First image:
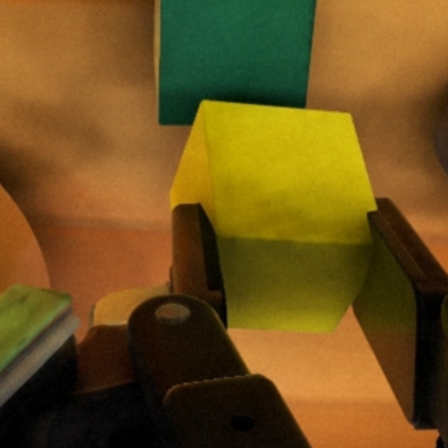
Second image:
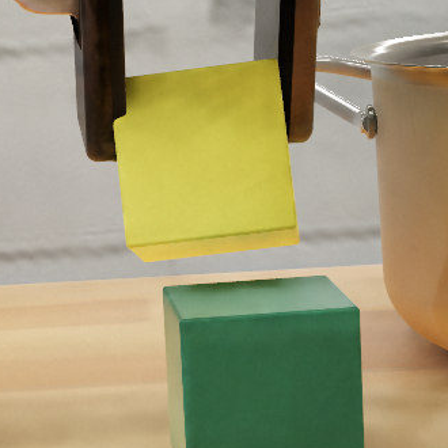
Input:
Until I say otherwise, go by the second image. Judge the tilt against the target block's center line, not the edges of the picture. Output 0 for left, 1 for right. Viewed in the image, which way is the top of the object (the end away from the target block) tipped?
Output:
0
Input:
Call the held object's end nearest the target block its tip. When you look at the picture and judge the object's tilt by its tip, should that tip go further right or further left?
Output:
The tip should go further left.
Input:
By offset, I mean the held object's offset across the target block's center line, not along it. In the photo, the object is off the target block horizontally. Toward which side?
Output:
The left side
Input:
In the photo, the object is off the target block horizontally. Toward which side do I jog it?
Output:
The right side
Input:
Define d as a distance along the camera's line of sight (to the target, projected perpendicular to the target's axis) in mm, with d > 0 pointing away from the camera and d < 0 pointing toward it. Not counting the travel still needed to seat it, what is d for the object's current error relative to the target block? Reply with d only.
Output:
16
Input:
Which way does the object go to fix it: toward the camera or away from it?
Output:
Toward the camera, 16 mm.
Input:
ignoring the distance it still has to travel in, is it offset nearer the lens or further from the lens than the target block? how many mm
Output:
further from the lens, 16 mm
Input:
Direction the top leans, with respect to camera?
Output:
Away from the camera.
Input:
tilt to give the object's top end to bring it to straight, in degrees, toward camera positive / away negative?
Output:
+16°
